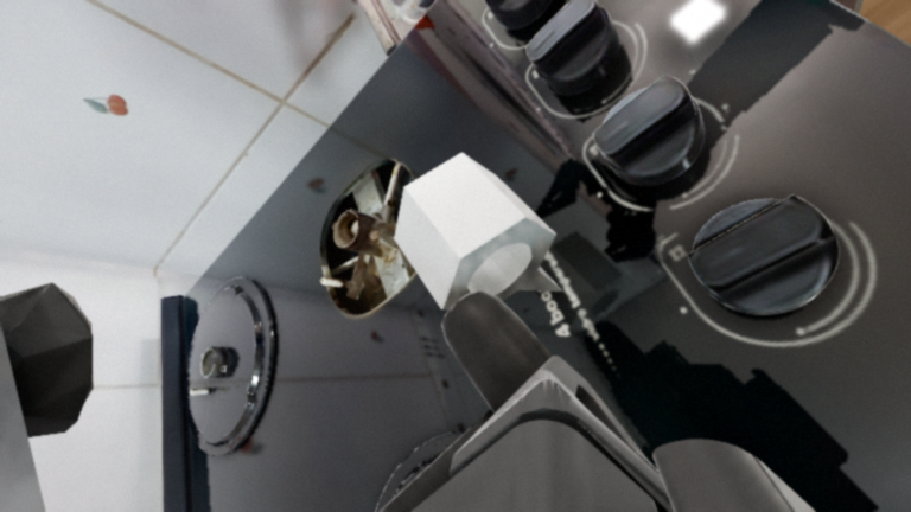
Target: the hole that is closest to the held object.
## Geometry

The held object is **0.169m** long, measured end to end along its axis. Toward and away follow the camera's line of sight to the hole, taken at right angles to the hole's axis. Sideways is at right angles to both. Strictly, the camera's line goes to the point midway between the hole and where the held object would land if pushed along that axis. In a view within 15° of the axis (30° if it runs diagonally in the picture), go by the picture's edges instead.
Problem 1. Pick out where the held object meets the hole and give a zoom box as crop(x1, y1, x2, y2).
crop(290, 190, 550, 450)
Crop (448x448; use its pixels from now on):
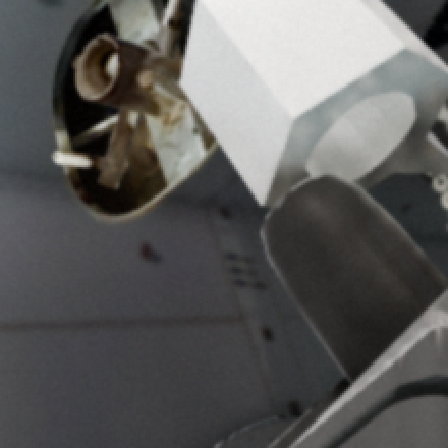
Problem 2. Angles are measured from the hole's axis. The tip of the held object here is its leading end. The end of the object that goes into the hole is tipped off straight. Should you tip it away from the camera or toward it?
away
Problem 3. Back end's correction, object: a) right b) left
b
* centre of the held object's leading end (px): (294, 196)
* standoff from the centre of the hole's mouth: 3.9 mm
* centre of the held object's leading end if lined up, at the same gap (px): (373, 152)
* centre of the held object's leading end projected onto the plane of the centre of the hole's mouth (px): (285, 183)
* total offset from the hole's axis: 20.2 mm
